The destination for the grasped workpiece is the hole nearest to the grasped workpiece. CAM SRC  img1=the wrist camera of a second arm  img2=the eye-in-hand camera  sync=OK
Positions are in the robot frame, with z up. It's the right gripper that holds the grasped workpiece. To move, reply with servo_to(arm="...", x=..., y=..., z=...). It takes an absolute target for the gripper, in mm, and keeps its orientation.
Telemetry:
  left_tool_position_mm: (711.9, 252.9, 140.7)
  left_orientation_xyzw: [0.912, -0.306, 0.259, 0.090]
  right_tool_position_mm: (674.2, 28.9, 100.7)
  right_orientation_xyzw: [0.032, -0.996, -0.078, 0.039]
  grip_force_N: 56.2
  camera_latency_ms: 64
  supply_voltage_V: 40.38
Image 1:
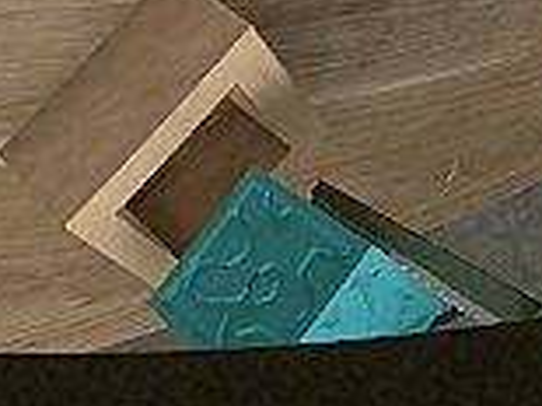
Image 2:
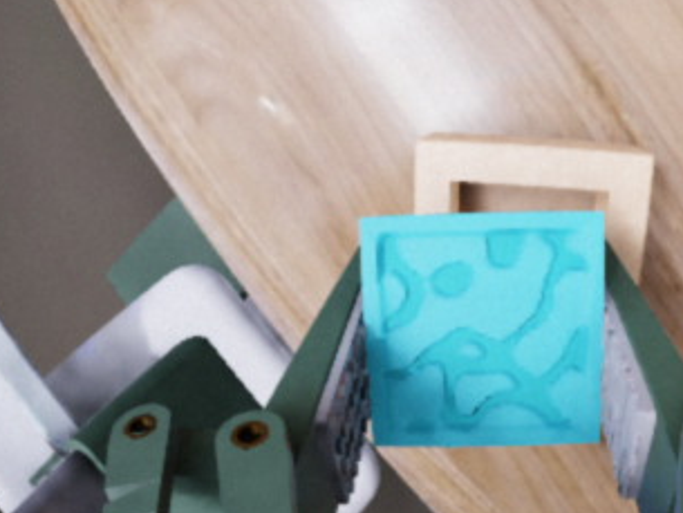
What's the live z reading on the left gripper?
140.7

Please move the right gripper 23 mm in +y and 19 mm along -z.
servo_to(arm="right", x=674.2, y=51.9, z=81.7)
